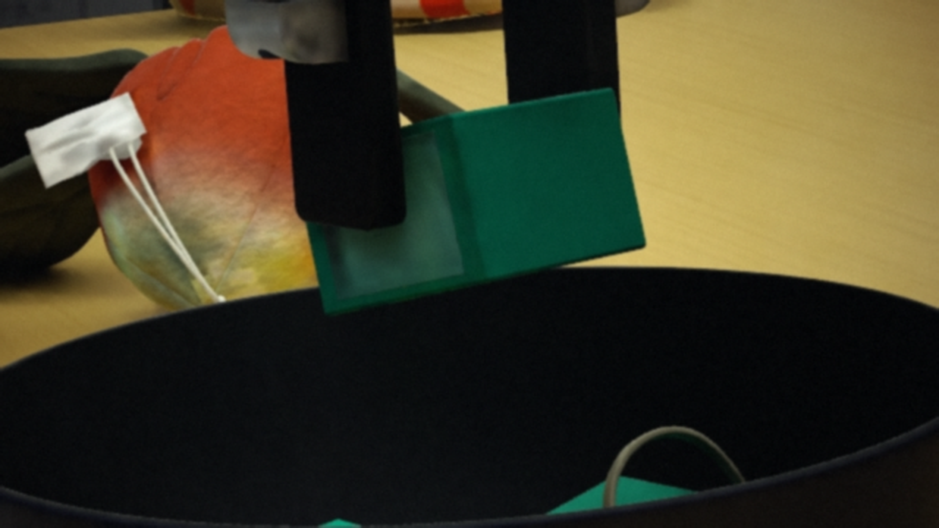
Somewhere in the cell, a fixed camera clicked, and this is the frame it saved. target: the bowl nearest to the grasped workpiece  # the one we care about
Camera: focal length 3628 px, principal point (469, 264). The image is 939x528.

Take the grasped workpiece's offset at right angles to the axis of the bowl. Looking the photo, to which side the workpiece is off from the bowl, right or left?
Right

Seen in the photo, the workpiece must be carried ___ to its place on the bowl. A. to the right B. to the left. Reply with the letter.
B

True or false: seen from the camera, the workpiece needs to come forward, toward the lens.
True

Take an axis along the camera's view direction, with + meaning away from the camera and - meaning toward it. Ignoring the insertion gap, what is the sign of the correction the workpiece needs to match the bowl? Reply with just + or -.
-

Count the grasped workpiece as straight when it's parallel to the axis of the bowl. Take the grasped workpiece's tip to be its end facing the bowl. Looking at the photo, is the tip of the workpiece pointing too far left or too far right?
It's pointing too far right.

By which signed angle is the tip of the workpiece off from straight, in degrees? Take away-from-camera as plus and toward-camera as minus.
-11.9°
